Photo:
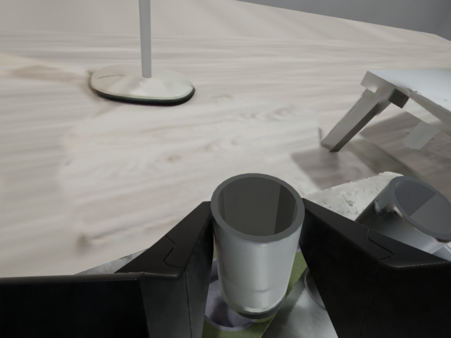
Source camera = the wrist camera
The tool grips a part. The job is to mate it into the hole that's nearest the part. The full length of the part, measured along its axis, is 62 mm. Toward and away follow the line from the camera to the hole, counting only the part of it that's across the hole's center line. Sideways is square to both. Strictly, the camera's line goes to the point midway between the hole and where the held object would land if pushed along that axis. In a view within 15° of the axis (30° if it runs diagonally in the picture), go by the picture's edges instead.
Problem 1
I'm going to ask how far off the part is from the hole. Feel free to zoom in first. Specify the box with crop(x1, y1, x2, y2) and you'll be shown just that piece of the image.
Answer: crop(170, 148, 360, 338)
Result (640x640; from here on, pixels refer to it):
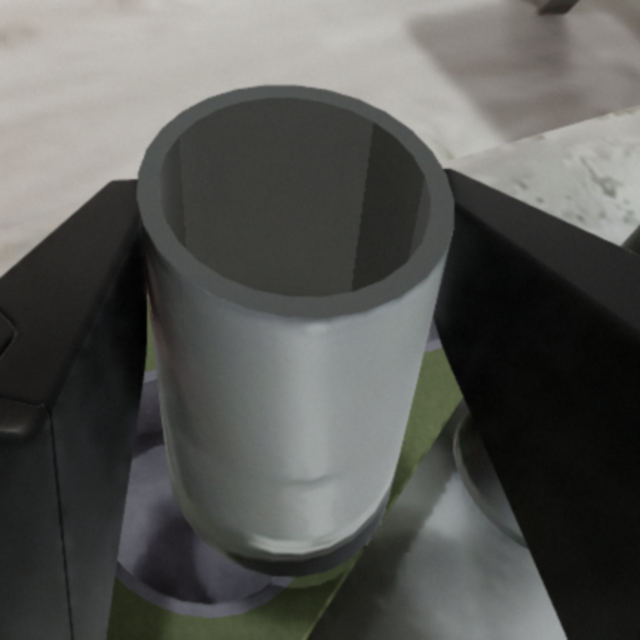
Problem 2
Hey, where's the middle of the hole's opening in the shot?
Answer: (196, 479)
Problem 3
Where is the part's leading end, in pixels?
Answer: (277, 460)
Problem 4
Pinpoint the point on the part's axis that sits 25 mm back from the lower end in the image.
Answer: (281, 372)
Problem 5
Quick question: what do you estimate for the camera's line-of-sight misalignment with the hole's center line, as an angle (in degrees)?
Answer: 25
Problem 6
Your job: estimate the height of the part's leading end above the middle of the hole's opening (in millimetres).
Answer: 8
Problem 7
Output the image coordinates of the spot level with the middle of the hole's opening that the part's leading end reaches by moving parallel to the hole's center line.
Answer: (265, 482)
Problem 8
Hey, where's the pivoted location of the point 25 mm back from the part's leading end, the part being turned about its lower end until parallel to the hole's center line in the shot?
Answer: (320, 380)
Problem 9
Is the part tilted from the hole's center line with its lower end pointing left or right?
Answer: Right
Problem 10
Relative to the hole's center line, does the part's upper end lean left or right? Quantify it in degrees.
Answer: 12° left
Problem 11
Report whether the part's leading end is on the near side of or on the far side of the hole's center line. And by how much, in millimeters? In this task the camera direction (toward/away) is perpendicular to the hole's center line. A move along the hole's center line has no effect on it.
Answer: 5 mm to the far side
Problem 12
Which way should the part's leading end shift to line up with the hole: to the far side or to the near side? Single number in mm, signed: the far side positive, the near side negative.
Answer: -5
